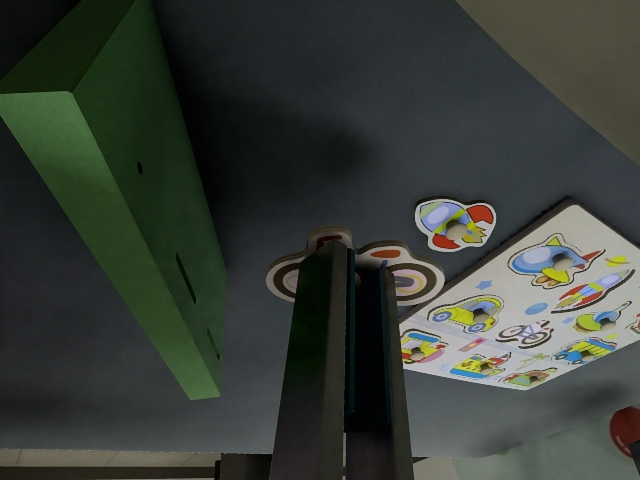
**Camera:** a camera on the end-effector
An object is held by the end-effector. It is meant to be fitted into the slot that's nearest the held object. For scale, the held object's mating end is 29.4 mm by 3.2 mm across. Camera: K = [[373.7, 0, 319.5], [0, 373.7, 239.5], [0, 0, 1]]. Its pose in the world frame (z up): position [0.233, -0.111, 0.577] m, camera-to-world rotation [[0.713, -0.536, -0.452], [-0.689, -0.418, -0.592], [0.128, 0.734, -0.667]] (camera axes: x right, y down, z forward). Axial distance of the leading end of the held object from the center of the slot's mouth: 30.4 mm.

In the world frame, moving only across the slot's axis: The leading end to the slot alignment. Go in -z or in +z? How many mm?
-z, 0.4 mm
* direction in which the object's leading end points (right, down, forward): [-1.00, -0.04, -0.01]
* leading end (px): (266, 278)
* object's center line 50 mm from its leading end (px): (389, 283)
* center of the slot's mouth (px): (186, 280)
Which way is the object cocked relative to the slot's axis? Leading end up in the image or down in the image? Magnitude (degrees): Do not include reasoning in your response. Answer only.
up, 8 deg
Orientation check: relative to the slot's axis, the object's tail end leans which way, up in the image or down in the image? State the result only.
down
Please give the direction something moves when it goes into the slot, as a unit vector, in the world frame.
[-0.71, 0.70, 0.00]
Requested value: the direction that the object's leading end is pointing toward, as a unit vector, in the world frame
[-0.69, 0.71, -0.15]
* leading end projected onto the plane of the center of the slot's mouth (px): (188, 286)
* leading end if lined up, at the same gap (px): (265, 272)
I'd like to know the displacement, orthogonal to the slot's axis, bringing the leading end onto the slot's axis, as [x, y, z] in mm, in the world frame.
[2.4, 2.4, -0.4]
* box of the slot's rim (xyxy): [175, 250, 196, 305]
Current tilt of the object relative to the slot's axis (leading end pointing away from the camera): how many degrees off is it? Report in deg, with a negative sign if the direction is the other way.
4
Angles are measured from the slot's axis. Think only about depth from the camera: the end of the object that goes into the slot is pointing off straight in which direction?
Away from the camera
